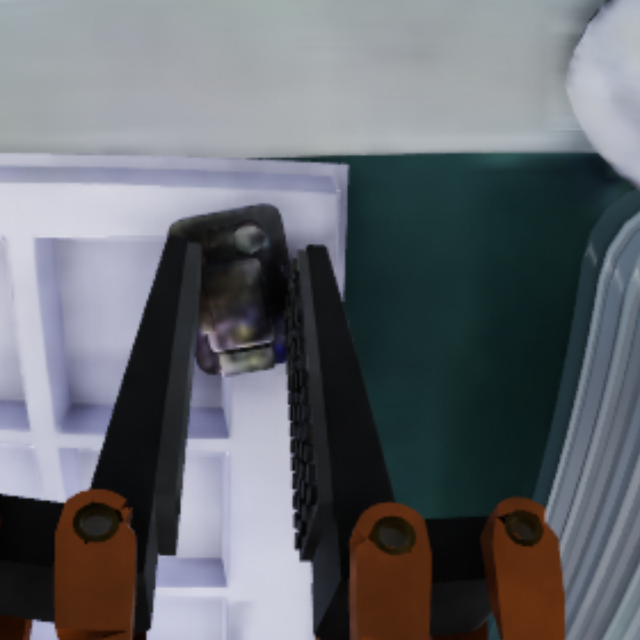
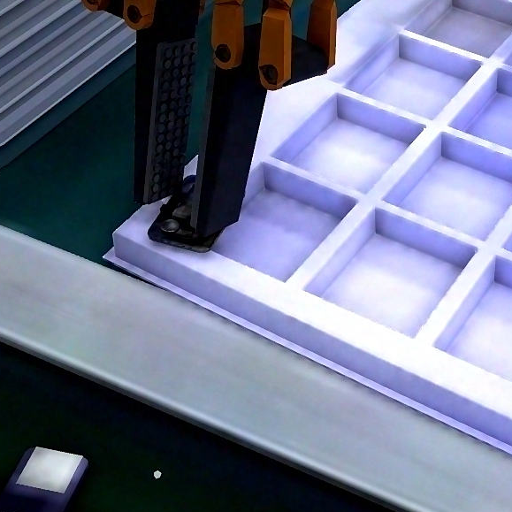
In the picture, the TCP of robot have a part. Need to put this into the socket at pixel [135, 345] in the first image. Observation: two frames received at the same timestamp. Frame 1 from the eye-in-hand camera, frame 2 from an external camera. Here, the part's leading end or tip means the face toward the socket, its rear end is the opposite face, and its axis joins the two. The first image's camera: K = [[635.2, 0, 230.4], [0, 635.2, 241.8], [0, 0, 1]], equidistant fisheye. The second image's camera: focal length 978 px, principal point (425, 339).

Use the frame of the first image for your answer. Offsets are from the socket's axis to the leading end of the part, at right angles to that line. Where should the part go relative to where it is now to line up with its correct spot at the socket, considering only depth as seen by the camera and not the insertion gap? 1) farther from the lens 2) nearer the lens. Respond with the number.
1

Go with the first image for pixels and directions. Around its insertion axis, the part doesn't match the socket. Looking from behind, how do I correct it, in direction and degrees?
Clockwise by 11.7°

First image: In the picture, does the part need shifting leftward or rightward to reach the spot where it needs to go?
It needs shifting leftward.

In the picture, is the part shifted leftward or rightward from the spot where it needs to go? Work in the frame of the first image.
It's shifted rightward.
